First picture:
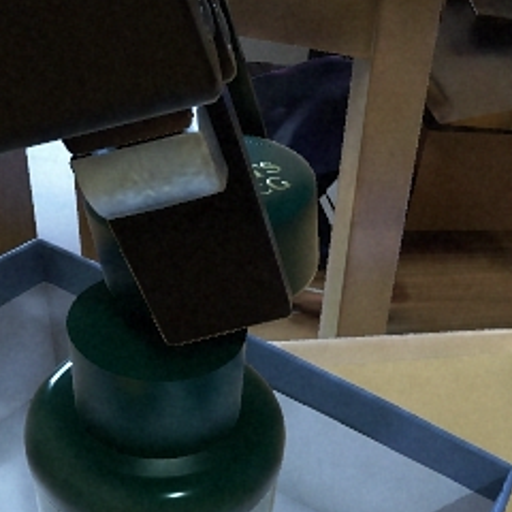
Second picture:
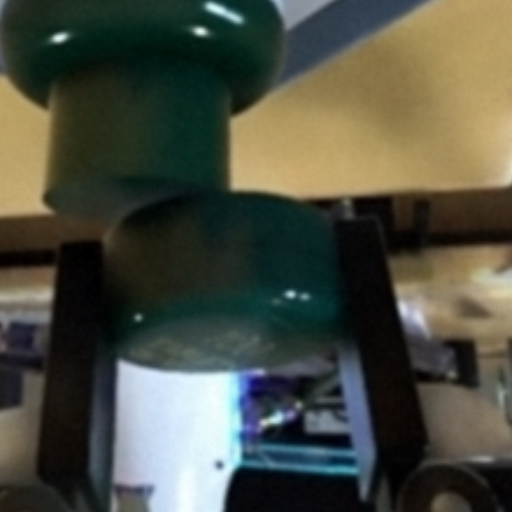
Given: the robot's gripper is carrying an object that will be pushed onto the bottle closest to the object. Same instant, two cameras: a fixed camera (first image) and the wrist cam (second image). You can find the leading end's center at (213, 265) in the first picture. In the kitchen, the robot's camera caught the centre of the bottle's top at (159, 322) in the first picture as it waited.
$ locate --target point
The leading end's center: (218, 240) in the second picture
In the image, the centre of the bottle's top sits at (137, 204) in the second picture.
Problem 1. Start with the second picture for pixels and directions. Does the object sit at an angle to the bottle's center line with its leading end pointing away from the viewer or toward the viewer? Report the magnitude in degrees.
10° away
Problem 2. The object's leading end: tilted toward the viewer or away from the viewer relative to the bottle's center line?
Away
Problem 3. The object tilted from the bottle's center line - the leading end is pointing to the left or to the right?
Left
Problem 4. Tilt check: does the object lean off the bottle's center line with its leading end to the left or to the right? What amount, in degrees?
3° left
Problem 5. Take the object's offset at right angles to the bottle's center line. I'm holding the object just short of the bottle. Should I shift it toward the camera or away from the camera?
I should shift it toward the camera.
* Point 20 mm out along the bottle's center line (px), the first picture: (158, 224)
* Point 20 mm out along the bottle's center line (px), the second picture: (132, 330)
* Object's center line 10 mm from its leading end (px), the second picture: (222, 296)
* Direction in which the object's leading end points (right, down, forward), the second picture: [-0.05, -0.83, 0.55]
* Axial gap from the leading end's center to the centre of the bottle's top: 4 mm
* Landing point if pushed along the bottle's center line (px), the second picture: (218, 217)
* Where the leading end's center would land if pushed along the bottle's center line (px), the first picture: (213, 282)
